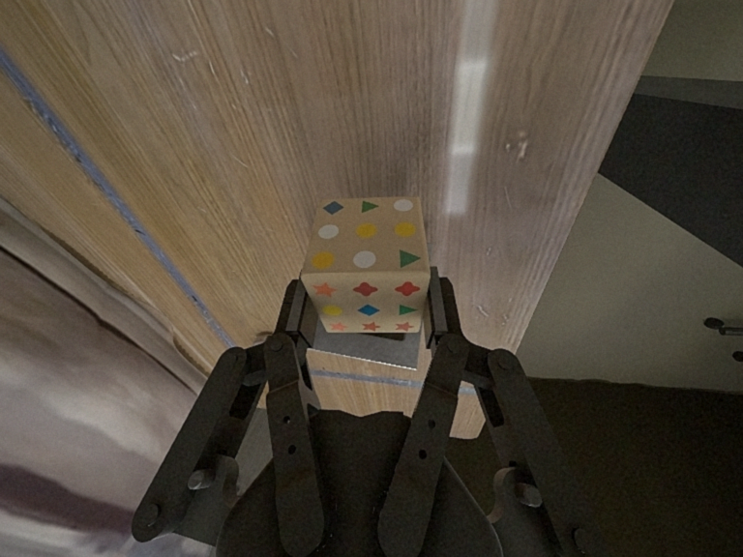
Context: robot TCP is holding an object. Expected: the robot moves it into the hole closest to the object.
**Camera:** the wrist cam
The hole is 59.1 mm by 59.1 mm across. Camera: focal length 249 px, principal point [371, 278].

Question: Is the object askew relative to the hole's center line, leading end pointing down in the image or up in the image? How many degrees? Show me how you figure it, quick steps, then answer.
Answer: Leading end at [373, 294]
50 mm back along its center line: [367, 241]
If it were straight, that would be at [371, 276]
The difference has a component of 37.1 px up in the image
At about 1.89 px/mm, that's 37.1 / 1.89 = 19.6 mm
Its back end leans asin(19.6 / 50) = 23° that way, so its leading end points down in the image
=> Down, 23°
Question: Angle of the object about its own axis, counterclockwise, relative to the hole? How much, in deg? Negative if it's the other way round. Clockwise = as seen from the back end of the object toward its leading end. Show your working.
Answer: Across its leading end, its midline runs from [332, 294] to [415, 294]
Matched to the hole, that would run from [333, 289] to [415, 300]
So it's rolled about 10° counterclockwise
=> +10
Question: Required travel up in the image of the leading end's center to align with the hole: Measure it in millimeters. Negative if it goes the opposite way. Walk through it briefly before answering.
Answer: Leading end at [373, 294], hole at [373, 297]
Gap along the axis ≈ 28.7 mm
Pushed straight in, it lands at [373, 301]
Its miss has a component of 3.6 px down in the image
Scale that way ≈ 1.25 px/mm
Offset = 3.6 / 1.25 = 2.9 mm
=> +2.9
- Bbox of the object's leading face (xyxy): [326, 262, 419, 333]
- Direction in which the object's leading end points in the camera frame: [0.07, 0.60, 0.80]
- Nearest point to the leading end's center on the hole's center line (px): [373, 290]
